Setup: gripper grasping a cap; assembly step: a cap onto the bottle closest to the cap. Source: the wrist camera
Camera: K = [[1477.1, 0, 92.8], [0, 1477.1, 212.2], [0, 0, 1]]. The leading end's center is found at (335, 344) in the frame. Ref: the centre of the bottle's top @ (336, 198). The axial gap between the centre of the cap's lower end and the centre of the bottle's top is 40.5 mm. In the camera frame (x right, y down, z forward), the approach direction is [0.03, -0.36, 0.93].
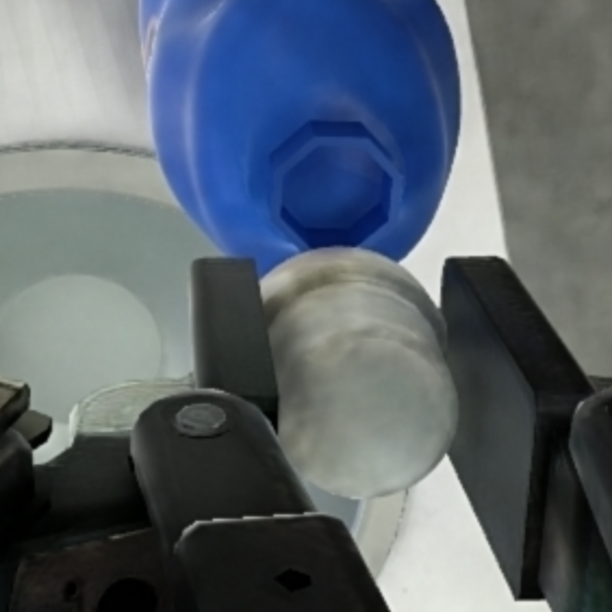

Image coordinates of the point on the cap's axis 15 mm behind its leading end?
(354, 388)
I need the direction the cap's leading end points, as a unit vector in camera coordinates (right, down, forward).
[0.02, -0.23, 0.97]
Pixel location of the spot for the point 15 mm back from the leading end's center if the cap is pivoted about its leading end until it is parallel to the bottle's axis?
(352, 404)
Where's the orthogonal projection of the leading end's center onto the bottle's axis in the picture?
(379, 317)
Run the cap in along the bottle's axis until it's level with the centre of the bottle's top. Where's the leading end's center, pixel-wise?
(301, 222)
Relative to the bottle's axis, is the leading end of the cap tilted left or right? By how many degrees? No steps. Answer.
2.9° left
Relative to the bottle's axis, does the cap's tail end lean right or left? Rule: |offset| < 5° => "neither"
neither
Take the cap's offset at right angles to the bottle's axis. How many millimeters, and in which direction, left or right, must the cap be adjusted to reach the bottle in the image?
6 mm, right
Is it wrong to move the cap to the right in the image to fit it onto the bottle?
No
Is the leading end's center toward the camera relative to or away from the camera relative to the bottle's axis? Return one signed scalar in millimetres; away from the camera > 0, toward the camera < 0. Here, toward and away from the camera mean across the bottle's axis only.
2
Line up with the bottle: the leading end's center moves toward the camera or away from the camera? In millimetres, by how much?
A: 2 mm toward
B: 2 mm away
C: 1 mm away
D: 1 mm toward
A
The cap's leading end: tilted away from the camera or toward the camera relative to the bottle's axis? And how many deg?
7.0° away
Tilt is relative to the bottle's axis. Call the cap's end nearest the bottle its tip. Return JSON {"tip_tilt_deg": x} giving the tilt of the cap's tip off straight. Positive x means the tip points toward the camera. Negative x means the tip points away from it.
{"tip_tilt_deg": -7.0}
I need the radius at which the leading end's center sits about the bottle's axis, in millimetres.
6
